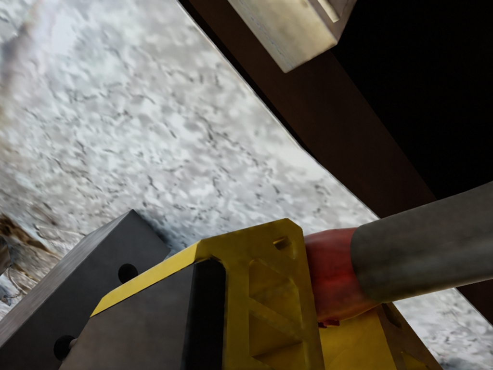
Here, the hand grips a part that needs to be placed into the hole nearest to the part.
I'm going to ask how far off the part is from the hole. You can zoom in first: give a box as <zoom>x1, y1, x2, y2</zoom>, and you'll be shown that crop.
<zoom>30, 270, 130, 370</zoom>
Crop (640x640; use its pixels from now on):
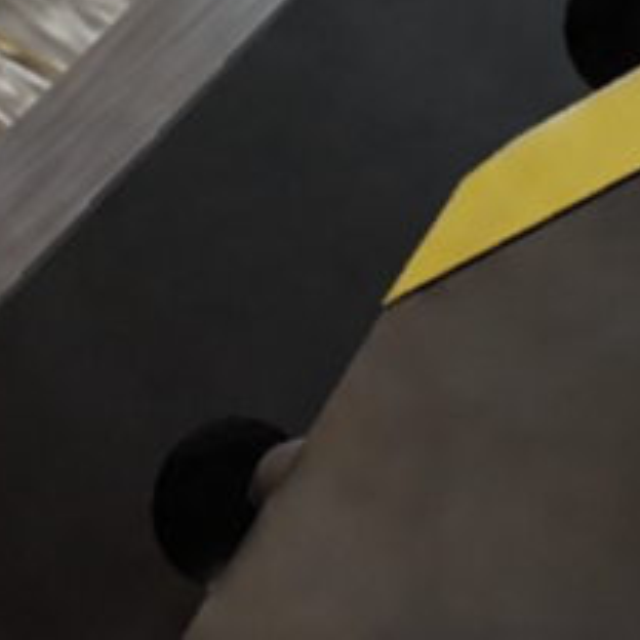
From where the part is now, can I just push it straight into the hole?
Not yet. Tilt the part's back end 2° to the far side, pivoting on its leading end. Then push it straight in.
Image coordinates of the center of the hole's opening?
[234, 502]
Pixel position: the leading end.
[247, 496]
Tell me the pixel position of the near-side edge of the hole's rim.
[152, 524]
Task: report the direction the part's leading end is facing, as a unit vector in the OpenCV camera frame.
[-0.64, 0.33, 0.70]
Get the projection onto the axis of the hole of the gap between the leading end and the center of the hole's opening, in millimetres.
2.3
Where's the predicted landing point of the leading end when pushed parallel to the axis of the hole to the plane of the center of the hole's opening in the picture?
[231, 500]
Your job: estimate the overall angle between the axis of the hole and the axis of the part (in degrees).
2
